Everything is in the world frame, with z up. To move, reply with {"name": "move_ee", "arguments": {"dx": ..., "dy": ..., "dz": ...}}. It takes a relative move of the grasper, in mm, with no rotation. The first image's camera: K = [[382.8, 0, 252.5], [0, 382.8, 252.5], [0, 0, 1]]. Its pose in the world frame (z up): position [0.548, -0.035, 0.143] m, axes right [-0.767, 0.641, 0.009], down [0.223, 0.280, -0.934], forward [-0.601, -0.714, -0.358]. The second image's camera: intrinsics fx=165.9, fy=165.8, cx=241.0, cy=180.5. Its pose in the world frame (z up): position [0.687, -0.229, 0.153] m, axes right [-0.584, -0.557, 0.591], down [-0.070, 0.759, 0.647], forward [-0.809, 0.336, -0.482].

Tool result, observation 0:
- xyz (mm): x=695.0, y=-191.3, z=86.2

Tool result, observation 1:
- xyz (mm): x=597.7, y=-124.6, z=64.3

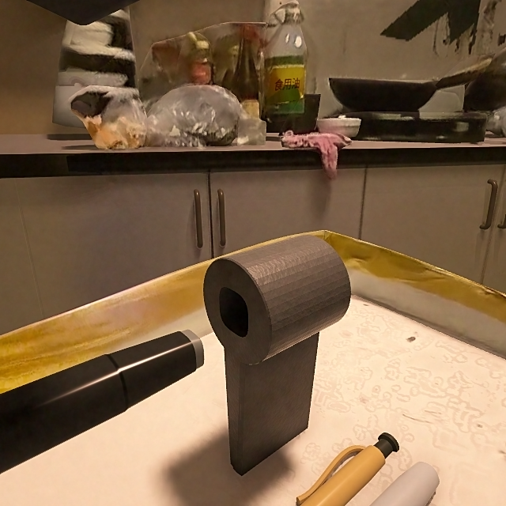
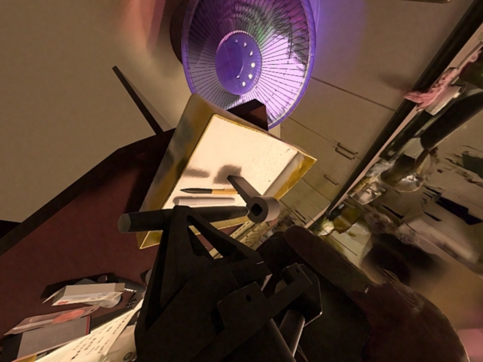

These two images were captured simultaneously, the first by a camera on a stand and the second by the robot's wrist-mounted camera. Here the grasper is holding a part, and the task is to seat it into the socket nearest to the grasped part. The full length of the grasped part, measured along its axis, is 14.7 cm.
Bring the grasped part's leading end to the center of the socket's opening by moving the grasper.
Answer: {"name": "move_ee", "arguments": {"dx": -18.2, "dy": -4.7, "dz": 3.8}}

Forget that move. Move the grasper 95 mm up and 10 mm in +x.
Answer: {"name": "move_ee", "arguments": {"dx": 10.0, "dy": 0.0, "dz": 95.0}}

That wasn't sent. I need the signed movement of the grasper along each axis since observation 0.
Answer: x=-97.3, y=66.7, z=-21.9
